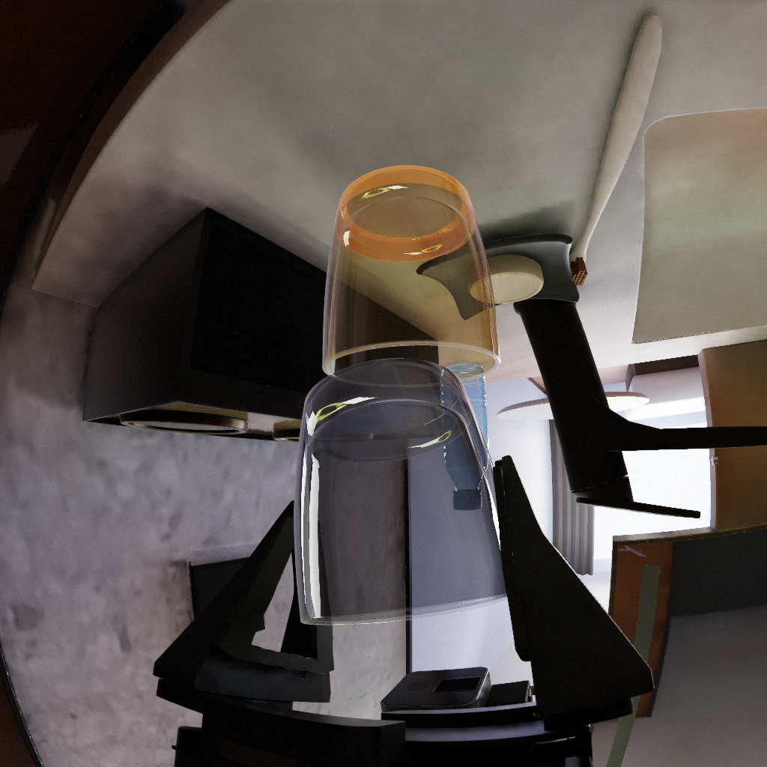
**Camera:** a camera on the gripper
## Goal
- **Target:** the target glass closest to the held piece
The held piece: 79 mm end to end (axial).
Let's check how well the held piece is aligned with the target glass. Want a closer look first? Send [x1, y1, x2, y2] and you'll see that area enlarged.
[150, 240, 610, 700]
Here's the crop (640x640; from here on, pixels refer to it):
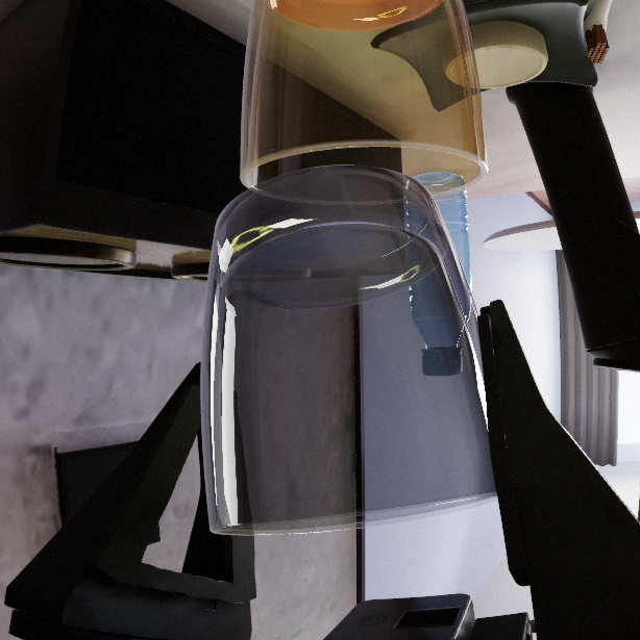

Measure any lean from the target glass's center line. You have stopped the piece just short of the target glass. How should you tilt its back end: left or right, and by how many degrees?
Left, 6°

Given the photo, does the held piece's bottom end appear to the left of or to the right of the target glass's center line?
left

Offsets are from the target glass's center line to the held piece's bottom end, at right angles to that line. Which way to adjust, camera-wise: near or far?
Far.

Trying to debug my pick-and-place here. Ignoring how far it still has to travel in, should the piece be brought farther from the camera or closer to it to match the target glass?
Farther

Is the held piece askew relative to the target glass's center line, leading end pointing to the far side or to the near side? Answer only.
far side

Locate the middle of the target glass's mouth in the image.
[364, 181]

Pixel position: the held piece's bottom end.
[326, 225]

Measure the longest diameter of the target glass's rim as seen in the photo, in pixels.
235

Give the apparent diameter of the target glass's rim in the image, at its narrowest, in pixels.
57

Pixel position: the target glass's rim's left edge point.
[248, 184]

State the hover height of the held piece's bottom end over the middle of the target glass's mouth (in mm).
13.1

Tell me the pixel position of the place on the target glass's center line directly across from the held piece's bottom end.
[365, 226]

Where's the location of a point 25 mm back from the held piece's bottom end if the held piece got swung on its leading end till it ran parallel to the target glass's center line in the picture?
[328, 315]

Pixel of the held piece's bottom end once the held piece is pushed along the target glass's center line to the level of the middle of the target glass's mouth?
[325, 180]

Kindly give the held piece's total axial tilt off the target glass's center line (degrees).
21
